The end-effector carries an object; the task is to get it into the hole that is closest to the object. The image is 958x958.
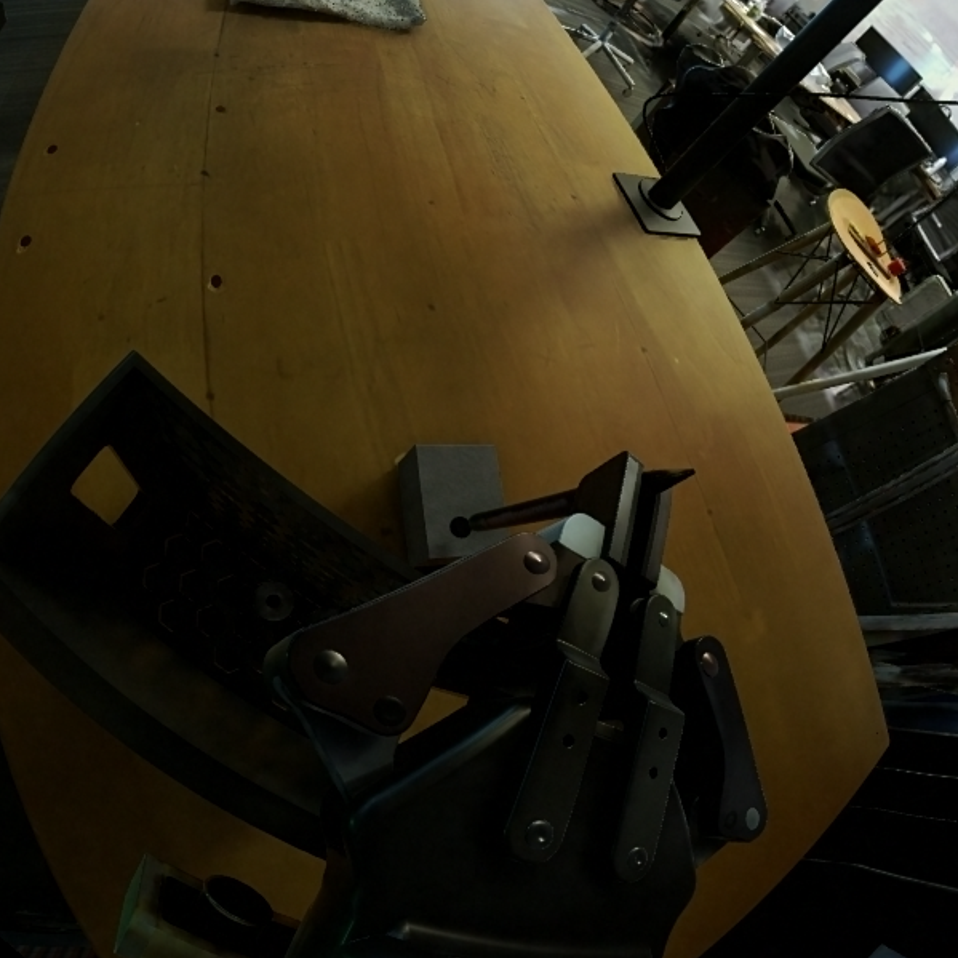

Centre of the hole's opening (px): (460, 527)
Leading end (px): (476, 522)
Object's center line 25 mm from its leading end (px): (500, 518)
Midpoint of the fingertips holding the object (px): (625, 480)
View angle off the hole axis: 24 degrees
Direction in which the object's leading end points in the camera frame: [-0.48, 0.35, 0.81]
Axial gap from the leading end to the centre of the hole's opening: 9.7 mm
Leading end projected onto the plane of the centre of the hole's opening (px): (468, 526)
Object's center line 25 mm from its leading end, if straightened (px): (499, 511)
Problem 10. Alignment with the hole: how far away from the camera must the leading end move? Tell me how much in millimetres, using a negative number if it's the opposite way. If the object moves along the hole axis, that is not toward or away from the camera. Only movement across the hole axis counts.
-3.5
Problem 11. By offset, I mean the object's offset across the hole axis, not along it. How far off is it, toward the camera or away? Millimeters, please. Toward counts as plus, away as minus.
-3.5 mm
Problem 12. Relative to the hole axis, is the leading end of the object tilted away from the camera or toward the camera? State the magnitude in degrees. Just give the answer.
Away, 2 degrees
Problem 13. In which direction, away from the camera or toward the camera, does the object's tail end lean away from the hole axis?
Toward
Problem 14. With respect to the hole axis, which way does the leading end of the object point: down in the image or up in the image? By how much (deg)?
Up, 7 degrees
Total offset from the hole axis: 3.8 mm
